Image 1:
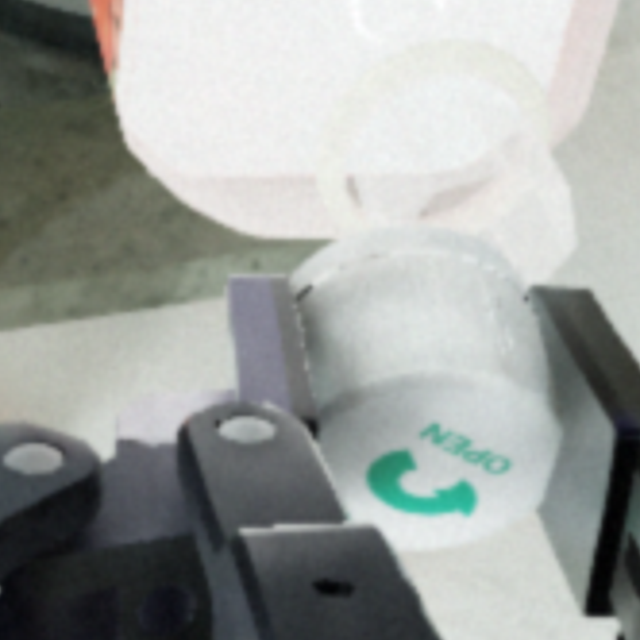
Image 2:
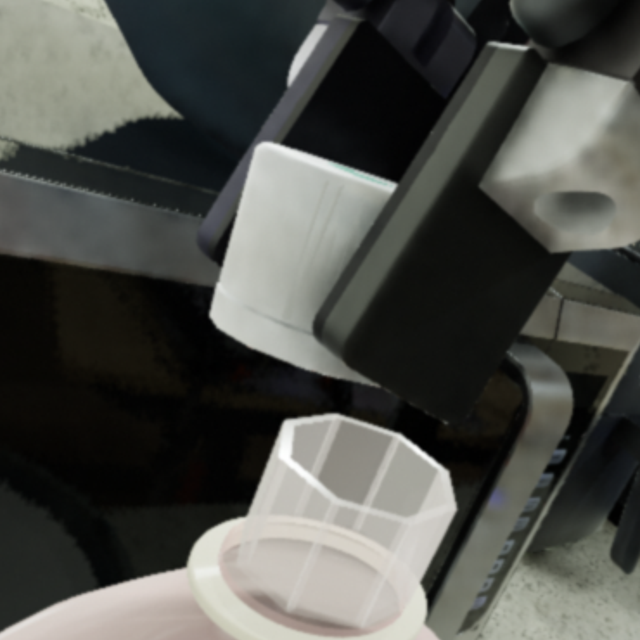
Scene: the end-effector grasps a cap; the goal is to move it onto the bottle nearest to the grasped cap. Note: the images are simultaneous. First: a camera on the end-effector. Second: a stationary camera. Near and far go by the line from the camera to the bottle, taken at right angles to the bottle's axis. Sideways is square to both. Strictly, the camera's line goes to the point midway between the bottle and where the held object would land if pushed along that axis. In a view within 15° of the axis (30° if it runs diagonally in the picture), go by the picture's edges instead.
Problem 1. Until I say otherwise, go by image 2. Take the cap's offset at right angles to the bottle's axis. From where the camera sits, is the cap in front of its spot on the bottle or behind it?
behind
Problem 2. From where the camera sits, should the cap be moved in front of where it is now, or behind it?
in front
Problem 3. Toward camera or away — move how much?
8.3 mm toward the camera.
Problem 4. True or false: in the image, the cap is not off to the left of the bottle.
False
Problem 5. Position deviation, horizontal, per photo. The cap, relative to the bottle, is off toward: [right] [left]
Left
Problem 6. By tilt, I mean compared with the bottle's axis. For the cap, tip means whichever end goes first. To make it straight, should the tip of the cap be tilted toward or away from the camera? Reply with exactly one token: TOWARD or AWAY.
AWAY
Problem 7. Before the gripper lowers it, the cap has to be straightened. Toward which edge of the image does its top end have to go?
Right
